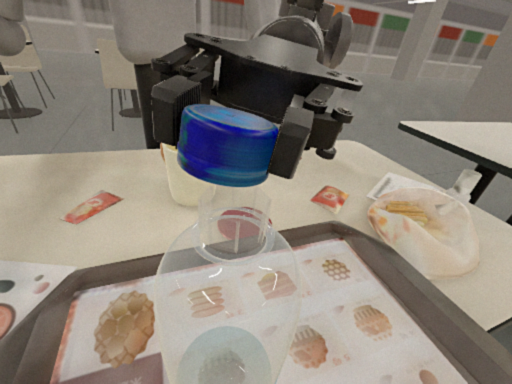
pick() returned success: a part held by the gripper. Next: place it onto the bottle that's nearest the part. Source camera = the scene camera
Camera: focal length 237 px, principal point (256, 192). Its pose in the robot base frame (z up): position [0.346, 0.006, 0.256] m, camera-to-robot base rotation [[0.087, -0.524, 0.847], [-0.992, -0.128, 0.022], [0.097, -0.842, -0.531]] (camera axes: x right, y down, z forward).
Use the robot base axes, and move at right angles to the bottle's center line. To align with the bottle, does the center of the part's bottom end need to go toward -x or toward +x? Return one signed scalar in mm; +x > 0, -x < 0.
-4.0

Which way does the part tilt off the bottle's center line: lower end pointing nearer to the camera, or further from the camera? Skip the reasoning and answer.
nearer

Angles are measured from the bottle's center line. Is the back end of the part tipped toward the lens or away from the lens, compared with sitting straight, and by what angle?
Away from the lens, 4°

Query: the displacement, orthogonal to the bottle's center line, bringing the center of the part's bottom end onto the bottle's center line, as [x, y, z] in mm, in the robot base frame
[-4.0, -5.2, 0.0]

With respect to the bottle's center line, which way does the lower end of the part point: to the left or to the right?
left

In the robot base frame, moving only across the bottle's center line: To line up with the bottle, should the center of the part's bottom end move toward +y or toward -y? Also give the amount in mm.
5.2 mm -y

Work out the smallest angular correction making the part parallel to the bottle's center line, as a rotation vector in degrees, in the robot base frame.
[-7, -5, 0]

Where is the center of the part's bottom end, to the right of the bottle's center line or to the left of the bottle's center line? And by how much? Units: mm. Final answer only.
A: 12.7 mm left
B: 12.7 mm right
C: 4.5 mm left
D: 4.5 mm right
C

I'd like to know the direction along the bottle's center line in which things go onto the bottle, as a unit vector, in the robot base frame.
[0.00, 0.00, -1.00]

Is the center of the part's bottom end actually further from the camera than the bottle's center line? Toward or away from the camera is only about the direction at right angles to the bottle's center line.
yes

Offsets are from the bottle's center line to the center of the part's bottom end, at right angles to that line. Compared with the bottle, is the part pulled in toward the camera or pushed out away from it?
Pushed out
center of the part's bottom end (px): (224, 165)
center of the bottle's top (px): (235, 199)
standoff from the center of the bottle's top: 10.6 mm
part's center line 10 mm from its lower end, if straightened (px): (225, 138)
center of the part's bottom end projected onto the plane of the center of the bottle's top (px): (223, 191)
